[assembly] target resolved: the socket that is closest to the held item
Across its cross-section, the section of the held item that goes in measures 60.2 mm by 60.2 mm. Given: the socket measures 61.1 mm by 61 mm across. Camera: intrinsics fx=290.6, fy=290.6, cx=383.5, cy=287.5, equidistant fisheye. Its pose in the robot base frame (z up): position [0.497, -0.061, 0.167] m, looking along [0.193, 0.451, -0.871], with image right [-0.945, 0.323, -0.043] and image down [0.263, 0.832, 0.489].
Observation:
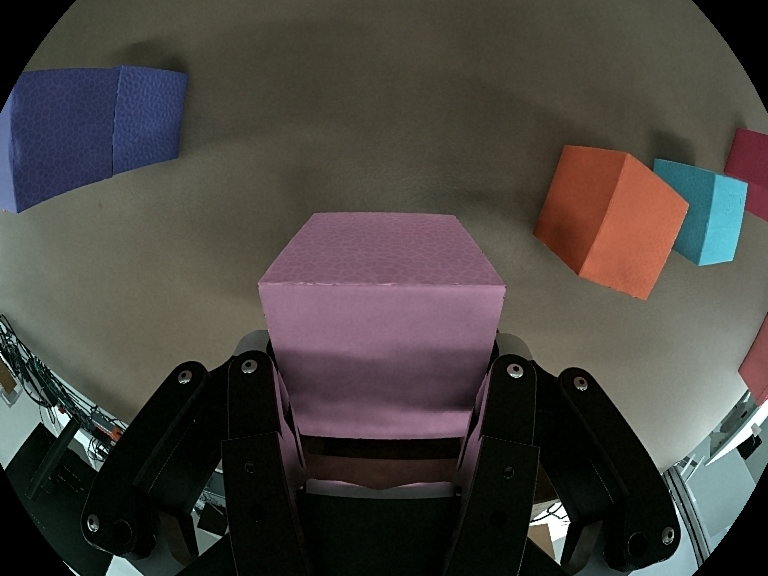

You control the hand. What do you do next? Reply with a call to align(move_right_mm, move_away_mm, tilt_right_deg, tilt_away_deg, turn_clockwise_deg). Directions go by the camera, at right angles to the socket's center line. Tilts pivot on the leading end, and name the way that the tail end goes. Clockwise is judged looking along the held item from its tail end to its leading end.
align(4.6, -6.0, -1, 1, 2)

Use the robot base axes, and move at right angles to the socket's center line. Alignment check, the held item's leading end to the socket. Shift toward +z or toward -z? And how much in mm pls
6 mm +z

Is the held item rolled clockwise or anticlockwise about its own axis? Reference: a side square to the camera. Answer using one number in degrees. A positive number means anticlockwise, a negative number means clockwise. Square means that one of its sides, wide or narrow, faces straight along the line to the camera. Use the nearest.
0

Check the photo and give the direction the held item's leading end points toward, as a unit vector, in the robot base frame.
[0.33, 0.94, -0.02]

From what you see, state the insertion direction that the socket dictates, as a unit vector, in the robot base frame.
[0.32, 0.95, 0.00]

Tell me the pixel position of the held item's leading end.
(383, 380)

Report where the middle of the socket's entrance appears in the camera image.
(394, 395)

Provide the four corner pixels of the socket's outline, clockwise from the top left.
(334, 345), (456, 348), (478, 457), (306, 453)

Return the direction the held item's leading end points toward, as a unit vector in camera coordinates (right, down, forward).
[-0.01, 0.86, 0.51]

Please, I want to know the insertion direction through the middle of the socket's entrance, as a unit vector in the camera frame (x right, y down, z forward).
[0.01, 0.87, 0.49]

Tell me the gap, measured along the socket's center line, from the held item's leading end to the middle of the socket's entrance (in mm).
3

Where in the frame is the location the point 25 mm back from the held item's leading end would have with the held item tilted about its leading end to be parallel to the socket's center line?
(383, 335)

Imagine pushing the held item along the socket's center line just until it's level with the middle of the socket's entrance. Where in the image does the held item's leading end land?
(383, 384)
